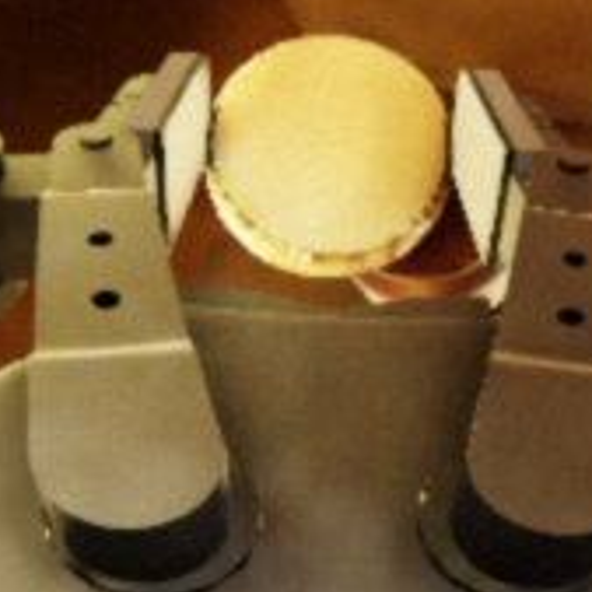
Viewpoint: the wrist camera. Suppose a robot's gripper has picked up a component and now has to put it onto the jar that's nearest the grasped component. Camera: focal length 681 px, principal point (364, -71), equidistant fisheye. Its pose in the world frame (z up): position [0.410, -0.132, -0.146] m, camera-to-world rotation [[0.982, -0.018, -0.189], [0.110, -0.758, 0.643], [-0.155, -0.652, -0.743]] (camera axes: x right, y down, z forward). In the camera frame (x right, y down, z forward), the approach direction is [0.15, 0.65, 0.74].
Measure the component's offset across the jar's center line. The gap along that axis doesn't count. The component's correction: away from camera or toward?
Toward the camera.
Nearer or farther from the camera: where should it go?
nearer
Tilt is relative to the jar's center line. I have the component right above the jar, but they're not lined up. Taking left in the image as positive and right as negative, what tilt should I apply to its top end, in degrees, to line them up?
13°
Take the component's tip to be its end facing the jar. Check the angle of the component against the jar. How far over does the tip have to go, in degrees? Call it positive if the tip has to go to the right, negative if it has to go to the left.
+13°
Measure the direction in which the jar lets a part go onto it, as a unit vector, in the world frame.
[0.00, 0.00, -1.00]
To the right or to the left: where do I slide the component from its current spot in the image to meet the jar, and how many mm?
To the right, 16.5 mm
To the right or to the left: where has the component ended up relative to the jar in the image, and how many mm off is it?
To the left, 16.5 mm
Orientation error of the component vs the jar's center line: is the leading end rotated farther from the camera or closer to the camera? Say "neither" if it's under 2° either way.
farther
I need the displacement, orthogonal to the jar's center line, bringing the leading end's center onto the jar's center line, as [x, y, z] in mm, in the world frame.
[17.9, 0.9, 0.0]
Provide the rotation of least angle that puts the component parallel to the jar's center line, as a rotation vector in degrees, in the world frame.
[1, -14, 0]
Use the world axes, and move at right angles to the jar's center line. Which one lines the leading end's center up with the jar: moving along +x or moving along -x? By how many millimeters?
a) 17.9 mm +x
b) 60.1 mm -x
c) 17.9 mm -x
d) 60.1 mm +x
a
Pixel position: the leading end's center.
(328, 159)
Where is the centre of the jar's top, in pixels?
(418, 173)
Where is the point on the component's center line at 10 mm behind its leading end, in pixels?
(330, 140)
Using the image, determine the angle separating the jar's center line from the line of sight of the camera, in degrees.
21°
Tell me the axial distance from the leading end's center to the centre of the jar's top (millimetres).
8.4 mm
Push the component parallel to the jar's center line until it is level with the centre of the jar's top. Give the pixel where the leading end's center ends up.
(336, 173)
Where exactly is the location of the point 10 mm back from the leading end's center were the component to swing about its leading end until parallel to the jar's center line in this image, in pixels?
(318, 140)
